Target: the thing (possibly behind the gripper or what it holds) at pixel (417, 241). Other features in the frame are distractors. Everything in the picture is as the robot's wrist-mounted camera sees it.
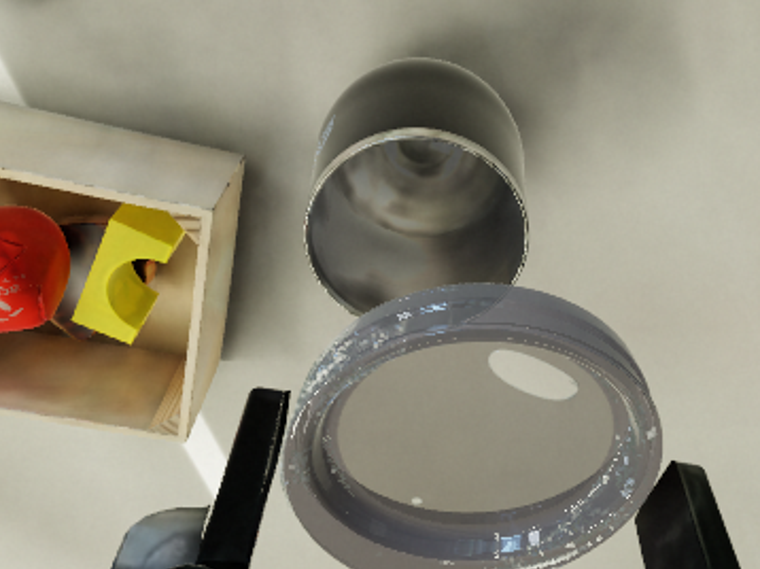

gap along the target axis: 105.6 mm
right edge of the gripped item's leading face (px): [640, 410]
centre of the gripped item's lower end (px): [472, 413]
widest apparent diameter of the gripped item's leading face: 339 px
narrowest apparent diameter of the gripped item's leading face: 234 px

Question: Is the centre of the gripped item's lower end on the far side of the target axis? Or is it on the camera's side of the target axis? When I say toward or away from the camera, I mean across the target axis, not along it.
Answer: camera's side
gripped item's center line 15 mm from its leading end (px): [475, 469]

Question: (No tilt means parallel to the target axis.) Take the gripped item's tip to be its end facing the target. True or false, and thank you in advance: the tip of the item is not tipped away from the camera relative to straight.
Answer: True
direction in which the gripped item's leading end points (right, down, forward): [-0.04, -0.57, 0.82]
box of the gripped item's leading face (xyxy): [304, 279, 641, 515]
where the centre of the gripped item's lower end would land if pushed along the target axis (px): [459, 203]
